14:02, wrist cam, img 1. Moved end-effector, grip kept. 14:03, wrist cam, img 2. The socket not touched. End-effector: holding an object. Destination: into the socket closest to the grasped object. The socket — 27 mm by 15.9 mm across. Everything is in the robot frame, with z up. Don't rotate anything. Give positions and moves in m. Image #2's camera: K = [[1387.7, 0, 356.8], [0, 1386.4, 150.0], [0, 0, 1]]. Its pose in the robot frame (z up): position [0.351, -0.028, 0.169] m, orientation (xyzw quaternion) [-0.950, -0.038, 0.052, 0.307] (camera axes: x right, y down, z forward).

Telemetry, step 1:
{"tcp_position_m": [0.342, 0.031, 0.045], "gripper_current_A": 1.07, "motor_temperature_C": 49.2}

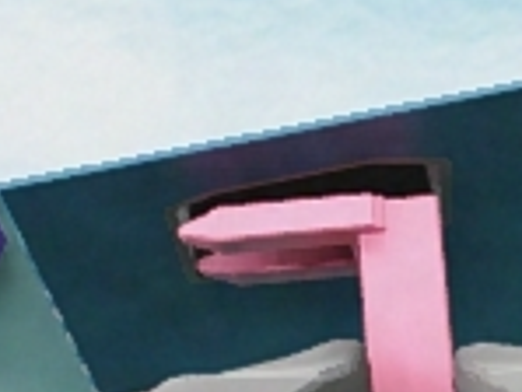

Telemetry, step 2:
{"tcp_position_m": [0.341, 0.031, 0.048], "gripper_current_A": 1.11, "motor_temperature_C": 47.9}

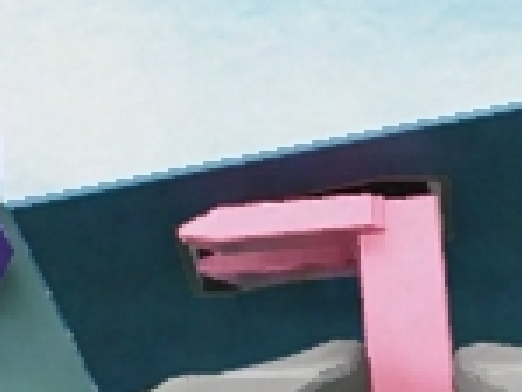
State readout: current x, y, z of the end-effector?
[0.341, 0.031, 0.048]
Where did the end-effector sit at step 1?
[0.342, 0.031, 0.045]
